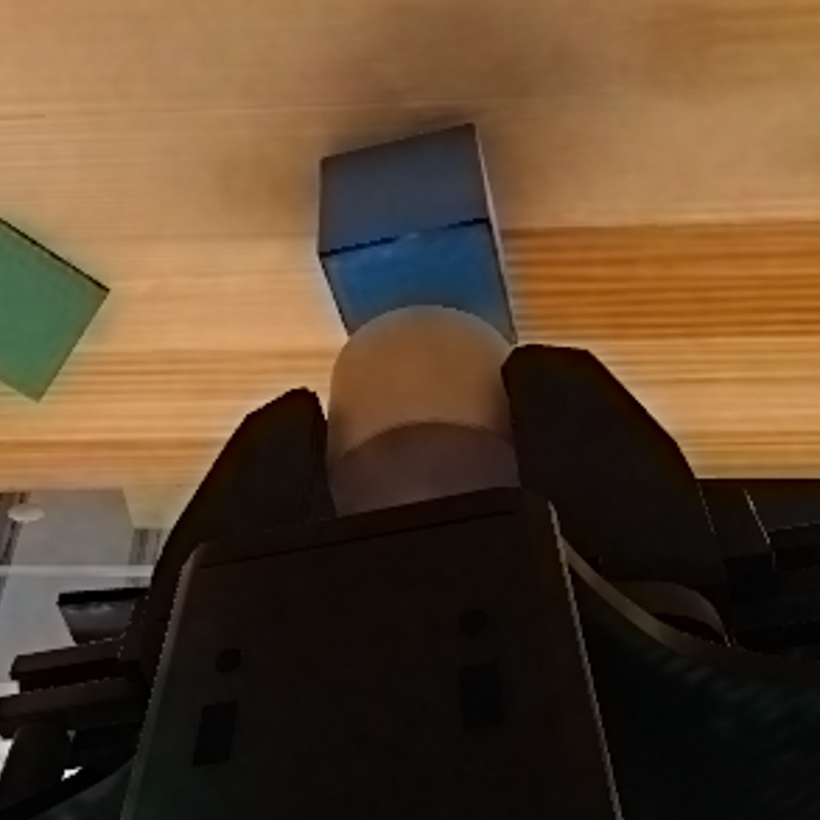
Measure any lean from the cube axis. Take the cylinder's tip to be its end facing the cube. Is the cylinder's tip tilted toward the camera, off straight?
No.
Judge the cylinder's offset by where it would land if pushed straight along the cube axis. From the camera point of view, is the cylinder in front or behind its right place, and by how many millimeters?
In front, 3.6 mm
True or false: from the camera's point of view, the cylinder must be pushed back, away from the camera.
True
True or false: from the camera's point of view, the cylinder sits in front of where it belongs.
True
